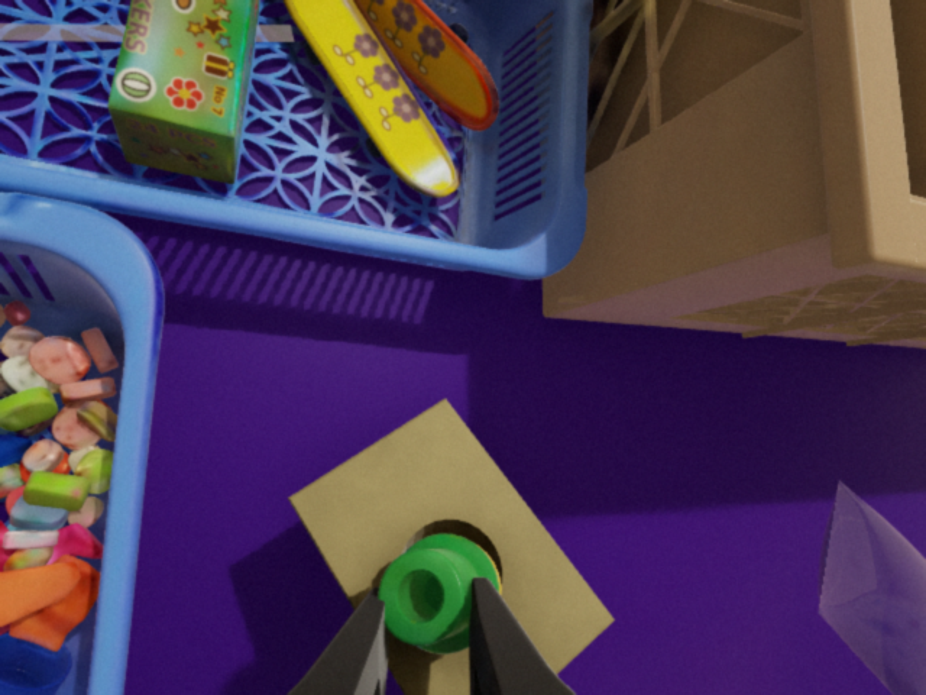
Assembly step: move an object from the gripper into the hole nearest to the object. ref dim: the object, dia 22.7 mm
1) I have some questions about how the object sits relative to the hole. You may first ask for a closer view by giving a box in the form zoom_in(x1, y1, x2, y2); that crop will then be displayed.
zoom_in(330, 455, 570, 695)
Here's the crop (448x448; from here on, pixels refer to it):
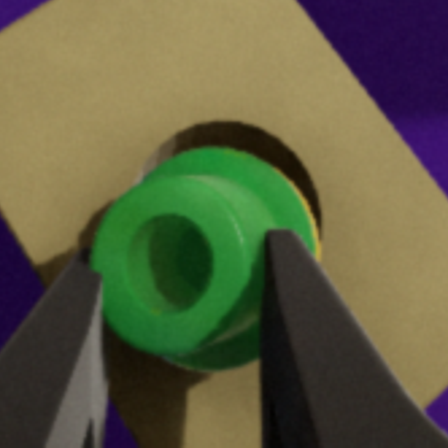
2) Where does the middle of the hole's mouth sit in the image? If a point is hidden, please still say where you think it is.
(224, 221)
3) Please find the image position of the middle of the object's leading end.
(226, 252)
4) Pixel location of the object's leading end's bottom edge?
(227, 359)
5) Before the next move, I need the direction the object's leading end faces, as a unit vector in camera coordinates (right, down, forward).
[0.15, 0.36, 0.92]
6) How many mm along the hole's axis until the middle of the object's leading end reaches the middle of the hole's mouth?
Hard to tell from nearly end-on: roughly 0 to 11 mm. A look from the side would settle it.
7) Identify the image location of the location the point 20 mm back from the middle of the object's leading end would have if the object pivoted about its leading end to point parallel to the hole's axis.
(243, 231)
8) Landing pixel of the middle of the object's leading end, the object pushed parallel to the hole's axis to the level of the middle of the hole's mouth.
(223, 256)
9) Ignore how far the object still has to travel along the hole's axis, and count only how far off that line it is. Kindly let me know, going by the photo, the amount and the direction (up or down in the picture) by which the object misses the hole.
Down, 4 mm
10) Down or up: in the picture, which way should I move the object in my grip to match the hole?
up
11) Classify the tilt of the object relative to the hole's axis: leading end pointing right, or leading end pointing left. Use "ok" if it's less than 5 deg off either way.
Right
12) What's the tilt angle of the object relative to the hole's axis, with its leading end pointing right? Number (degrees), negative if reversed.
15
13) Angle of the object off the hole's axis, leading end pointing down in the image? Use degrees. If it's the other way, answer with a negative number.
-7
